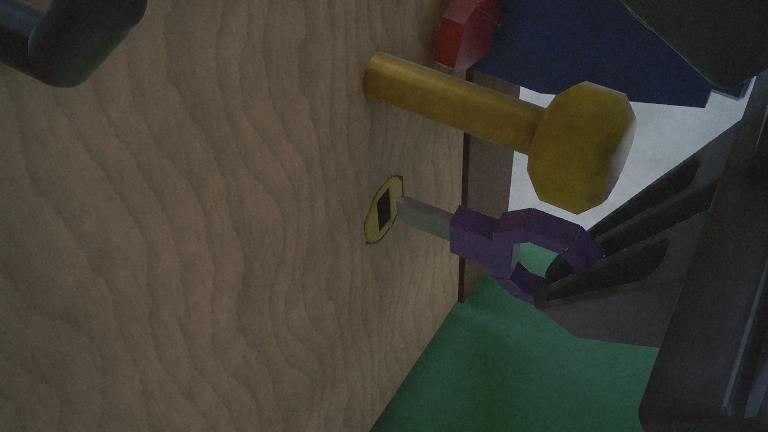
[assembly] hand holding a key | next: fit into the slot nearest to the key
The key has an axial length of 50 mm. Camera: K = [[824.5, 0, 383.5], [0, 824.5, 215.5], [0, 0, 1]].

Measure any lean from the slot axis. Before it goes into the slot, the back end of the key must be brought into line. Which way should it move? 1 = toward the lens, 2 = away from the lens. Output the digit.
1
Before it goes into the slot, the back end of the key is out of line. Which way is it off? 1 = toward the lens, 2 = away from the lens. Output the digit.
2
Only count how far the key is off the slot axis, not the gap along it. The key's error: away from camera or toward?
Toward the camera.
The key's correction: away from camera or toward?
Away from the camera.
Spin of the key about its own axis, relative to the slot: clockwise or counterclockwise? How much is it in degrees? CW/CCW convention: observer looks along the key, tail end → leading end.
counterclockwise, 12.1°
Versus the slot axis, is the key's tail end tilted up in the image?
yes
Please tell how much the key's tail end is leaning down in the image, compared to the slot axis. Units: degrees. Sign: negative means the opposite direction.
-2.4
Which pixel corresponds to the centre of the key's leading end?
(397,206)
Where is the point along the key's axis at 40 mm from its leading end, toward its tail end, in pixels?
(552,267)
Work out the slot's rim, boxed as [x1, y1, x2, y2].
[378, 189, 389, 228]
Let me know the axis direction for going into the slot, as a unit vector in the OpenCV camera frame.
[-0.85, -0.38, 0.37]
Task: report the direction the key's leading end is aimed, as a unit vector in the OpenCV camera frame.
[-0.89, -0.35, 0.29]
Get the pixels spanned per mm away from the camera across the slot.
1.4
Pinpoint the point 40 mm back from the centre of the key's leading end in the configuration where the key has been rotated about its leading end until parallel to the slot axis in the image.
(548,273)
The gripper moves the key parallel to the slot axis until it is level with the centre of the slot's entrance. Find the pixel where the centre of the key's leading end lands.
(376,197)
